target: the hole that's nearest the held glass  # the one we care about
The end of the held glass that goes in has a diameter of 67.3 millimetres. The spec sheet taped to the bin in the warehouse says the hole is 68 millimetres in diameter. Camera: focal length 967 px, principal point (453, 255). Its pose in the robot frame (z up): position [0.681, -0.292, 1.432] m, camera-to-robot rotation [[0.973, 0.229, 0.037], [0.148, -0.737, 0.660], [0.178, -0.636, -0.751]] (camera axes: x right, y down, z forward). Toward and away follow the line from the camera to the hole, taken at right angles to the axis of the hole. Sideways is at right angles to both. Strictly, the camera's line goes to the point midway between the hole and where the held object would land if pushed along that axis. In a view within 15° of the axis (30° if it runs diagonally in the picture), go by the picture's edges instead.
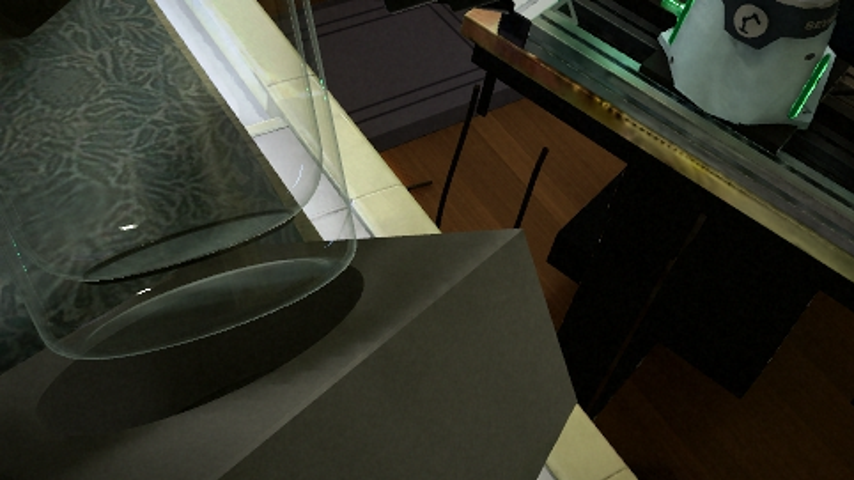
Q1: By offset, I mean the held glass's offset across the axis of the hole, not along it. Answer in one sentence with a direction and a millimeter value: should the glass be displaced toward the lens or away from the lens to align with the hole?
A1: It should be displaced 3 mm toward the lens.

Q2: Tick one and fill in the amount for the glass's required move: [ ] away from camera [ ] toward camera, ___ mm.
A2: Toward camera, 3 mm

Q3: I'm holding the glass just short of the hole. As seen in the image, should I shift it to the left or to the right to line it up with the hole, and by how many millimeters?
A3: To the left, 4 mm

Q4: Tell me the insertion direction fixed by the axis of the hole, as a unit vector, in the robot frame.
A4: [0.52, -0.40, -0.75]

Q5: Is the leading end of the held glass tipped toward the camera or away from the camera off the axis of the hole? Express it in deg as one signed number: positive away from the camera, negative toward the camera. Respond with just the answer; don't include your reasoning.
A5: -4.4

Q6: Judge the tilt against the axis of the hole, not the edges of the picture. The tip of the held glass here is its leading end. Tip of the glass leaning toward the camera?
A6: Yes

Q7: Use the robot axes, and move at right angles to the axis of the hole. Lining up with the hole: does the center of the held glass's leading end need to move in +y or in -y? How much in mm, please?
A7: -y, 4 mm

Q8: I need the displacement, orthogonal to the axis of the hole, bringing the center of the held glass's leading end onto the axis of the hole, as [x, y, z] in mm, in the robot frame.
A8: [-2.0, -4.4, 1.0]

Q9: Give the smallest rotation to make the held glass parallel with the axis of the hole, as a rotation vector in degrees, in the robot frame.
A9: [5, -1, 4]

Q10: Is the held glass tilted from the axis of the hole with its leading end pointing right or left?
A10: left

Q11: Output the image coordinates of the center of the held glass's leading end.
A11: (210, 302)

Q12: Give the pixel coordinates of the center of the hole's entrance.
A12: (203, 337)

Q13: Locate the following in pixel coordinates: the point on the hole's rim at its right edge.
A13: (358, 270)

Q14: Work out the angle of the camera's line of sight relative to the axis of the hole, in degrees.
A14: 72.2°

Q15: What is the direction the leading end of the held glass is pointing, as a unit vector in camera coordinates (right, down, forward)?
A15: [0.25, 0.94, 0.22]

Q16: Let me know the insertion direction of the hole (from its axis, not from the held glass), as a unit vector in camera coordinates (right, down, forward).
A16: [0.31, 0.90, 0.32]

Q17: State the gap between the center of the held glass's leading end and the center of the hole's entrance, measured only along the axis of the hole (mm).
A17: 5 mm

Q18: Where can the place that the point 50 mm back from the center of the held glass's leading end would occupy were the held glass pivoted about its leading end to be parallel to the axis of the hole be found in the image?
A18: (106, 66)

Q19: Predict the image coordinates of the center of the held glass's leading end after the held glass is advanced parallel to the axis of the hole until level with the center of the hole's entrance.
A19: (220, 325)

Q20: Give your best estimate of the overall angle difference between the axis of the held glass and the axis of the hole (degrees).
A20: 6.7°
